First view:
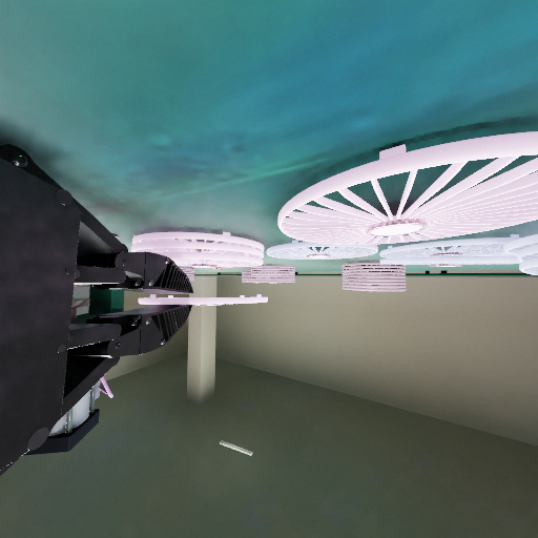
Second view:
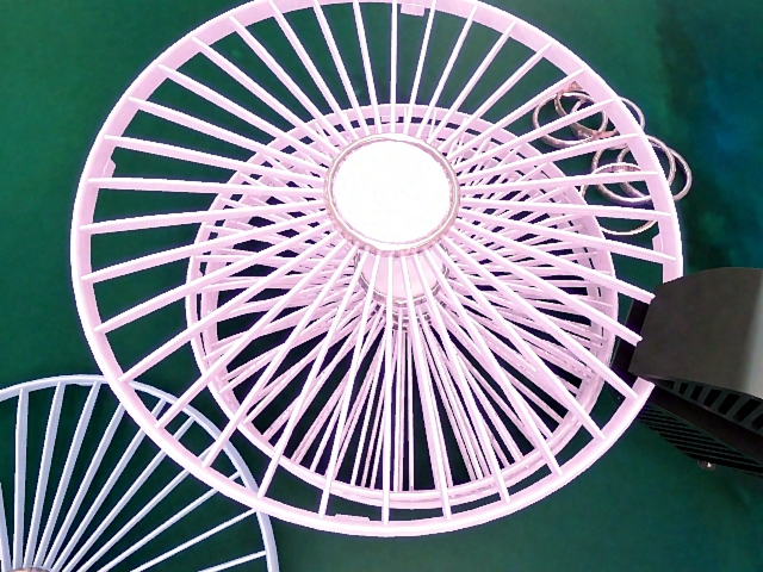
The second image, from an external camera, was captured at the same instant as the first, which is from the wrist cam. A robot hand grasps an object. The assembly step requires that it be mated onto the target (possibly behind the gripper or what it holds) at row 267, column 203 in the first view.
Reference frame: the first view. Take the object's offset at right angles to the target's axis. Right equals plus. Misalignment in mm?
6.7 mm
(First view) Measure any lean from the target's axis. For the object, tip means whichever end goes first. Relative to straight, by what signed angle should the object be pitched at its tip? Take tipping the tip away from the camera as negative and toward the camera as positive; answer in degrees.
+5°
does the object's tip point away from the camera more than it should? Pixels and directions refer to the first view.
yes
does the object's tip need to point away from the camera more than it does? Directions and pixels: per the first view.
no
